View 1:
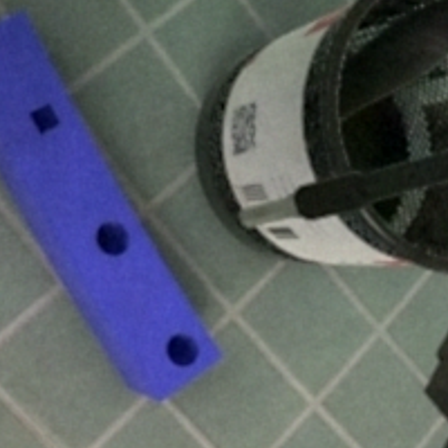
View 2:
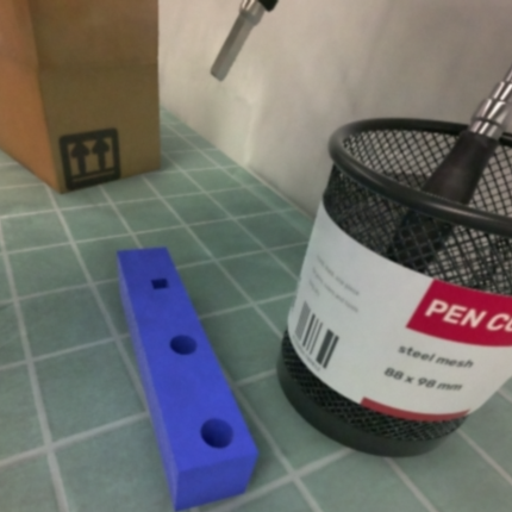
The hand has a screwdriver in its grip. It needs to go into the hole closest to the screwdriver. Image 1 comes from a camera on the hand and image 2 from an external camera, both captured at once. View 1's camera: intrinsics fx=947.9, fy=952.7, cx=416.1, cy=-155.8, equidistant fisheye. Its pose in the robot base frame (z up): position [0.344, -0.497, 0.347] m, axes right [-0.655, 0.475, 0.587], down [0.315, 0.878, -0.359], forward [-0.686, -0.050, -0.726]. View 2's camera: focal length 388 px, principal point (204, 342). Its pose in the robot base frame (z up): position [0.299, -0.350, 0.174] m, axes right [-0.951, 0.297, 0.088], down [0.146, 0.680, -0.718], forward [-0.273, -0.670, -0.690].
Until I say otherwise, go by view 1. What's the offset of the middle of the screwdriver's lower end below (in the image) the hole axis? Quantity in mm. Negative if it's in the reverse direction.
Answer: -4
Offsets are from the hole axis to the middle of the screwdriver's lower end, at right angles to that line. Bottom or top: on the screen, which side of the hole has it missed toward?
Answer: top
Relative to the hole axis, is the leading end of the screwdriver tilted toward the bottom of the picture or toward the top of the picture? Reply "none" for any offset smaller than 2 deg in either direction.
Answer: down
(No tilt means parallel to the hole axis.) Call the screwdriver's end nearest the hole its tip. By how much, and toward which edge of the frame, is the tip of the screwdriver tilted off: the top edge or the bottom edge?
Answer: 8° toward the bottom edge
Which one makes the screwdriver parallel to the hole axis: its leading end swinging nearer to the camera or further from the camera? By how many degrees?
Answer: further, 27 deg
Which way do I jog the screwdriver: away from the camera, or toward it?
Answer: toward
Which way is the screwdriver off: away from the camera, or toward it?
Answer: away
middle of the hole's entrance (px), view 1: (112, 238)
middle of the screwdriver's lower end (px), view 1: (244, 218)
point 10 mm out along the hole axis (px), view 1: (123, 238)
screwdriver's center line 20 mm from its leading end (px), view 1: (319, 199)
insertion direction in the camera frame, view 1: [-0.59, 0.36, 0.73]
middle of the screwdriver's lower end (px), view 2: (215, 77)
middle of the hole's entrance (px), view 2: (183, 344)
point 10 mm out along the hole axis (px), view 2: (184, 325)
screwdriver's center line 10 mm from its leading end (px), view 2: (240, 31)
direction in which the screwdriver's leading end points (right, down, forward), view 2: [-0.54, 0.64, 0.54]
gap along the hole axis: 85 mm
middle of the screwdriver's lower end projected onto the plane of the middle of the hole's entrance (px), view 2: (192, 338)
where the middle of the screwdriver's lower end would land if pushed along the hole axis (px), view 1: (119, 224)
